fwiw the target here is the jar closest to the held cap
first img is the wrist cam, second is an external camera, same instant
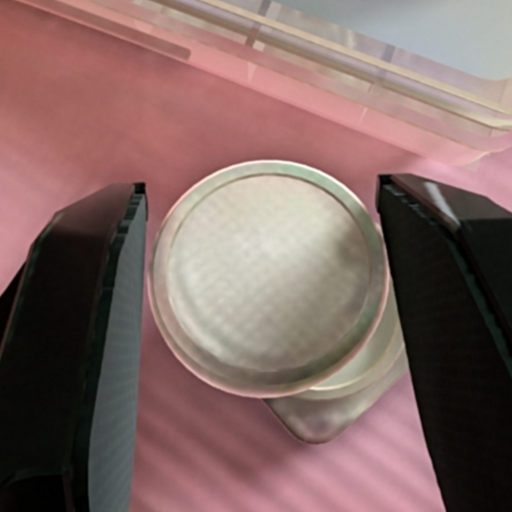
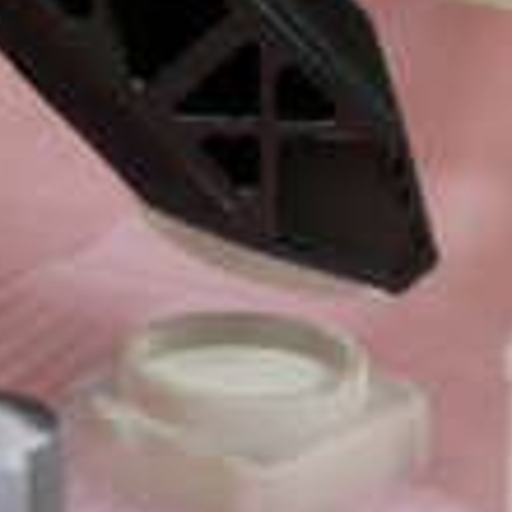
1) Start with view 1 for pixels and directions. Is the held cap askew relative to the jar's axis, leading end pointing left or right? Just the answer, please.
left
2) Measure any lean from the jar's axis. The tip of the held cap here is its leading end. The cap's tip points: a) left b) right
a
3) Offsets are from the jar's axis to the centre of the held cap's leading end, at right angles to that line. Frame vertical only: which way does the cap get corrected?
Toward the bottom
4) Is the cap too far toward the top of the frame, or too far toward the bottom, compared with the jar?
Too far toward the top
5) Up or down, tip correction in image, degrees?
Up 13°
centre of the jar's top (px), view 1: (321, 307)
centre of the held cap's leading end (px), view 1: (267, 279)
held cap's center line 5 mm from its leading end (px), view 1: (269, 269)
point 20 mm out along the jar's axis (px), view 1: (332, 307)
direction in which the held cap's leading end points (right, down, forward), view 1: [-0.04, 0.51, 0.86]
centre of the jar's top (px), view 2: (245, 353)
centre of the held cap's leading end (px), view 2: (271, 230)
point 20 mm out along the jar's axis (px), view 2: (251, 170)
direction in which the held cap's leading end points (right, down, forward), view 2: [-0.26, 0.90, 0.35]
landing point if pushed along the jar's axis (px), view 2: (267, 324)
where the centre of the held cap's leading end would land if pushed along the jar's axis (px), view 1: (267, 281)
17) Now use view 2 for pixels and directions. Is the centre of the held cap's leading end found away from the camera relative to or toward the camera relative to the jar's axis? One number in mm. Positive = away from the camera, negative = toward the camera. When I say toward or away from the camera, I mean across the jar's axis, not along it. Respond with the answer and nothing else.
+8.5
